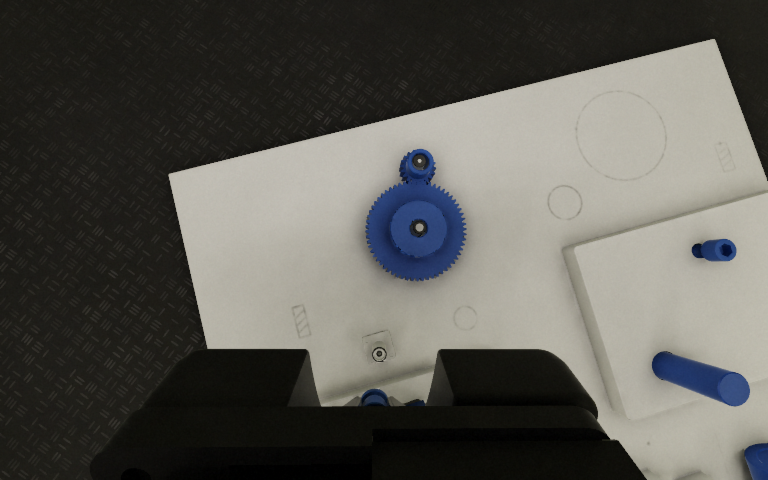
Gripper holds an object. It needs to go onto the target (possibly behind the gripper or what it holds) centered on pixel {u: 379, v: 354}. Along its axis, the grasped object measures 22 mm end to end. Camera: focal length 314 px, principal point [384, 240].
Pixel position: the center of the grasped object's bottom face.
[374, 403]

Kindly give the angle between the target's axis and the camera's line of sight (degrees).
15.3

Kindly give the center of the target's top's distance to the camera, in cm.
19.0 cm

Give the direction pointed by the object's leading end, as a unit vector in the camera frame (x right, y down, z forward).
[-0.03, 0.10, 0.99]

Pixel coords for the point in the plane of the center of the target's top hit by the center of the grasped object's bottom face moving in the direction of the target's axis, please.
[374, 386]

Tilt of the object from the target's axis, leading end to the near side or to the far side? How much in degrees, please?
Hard to tell from this view: somewhere between 4.0 degrees to the near side and 29.0 degrees to the far side. A closer look or another angle would help.

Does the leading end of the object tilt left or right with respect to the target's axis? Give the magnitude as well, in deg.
Unclear from this view: probably between 28.0 degrees left and 5.0 degrees right. A closer look or another angle would help.

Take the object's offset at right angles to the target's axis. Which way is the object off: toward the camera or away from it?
Away from the camera, 17.3 mm.

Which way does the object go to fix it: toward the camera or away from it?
Toward the camera, 17.3 mm.

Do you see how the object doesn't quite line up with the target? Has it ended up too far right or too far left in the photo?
It's ended up too far left.

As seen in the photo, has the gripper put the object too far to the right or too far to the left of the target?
It has put it too far to the left.

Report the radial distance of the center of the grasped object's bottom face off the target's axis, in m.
0.0177
